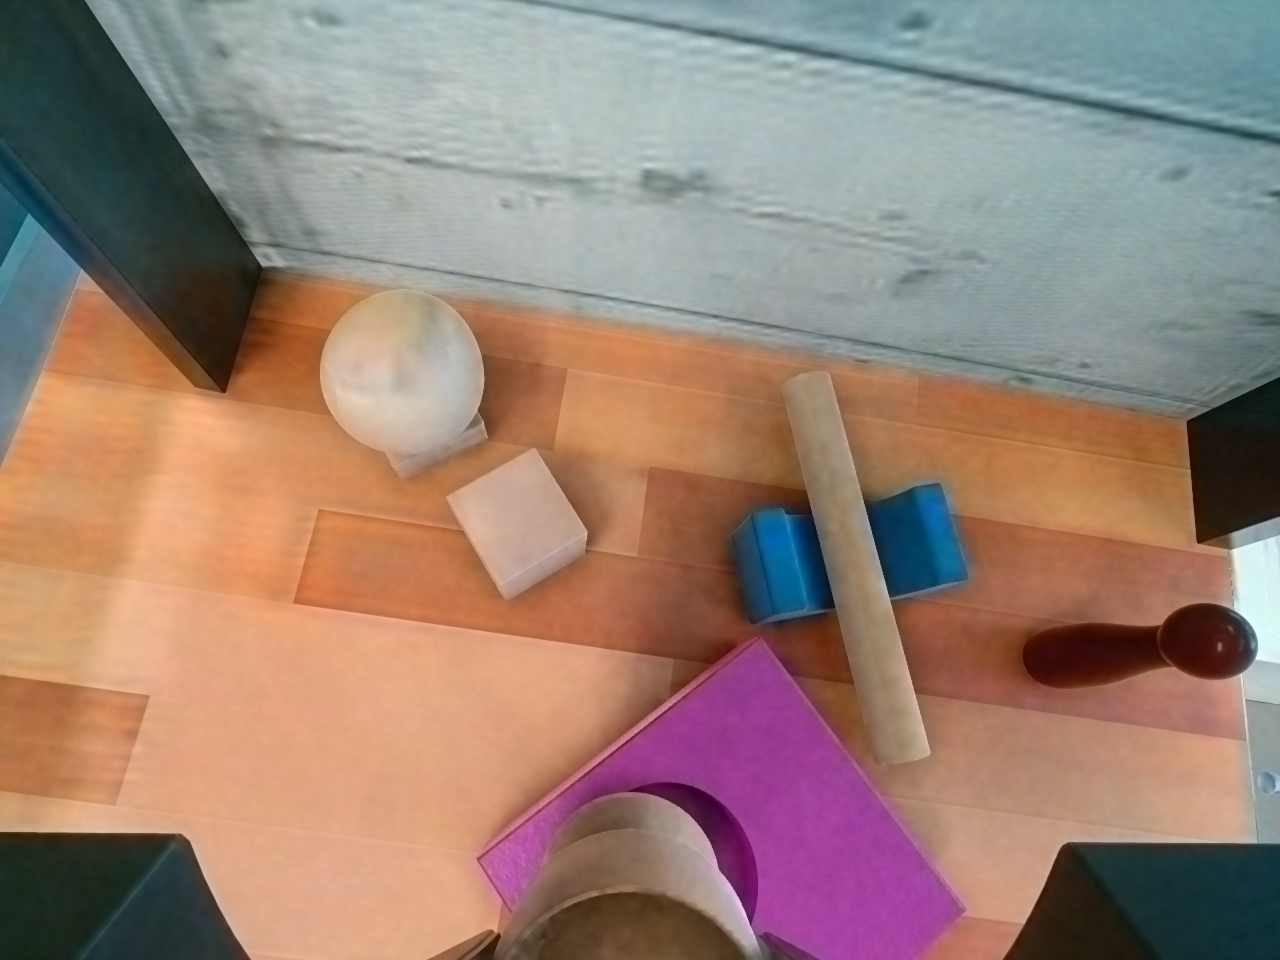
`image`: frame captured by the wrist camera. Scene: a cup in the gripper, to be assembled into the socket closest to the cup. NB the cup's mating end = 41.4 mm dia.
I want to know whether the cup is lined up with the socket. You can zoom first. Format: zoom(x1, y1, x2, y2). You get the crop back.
zoom(320, 480, 800, 960)
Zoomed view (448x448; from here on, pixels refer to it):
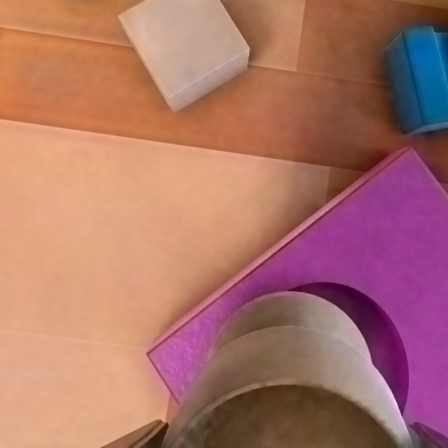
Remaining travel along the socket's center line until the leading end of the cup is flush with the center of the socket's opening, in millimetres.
Can't tell exactly when looking along the axis: probably 3 to 26 mm. A side view would help.
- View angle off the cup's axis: 23°
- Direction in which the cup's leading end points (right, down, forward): [-0.01, 0.08, 1.00]
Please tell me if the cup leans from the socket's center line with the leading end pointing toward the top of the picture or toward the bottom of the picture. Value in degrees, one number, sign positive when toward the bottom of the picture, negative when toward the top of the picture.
-12
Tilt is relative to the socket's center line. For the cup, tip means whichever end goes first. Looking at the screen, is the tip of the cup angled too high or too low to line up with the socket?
Too high
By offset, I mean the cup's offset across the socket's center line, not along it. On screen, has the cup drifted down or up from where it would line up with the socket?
Up
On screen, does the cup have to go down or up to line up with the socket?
Down
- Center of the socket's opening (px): [323, 375]
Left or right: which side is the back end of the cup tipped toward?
Left
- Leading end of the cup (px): [289, 374]
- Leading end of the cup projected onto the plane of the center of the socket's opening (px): [284, 363]
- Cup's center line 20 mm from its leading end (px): [288, 414]
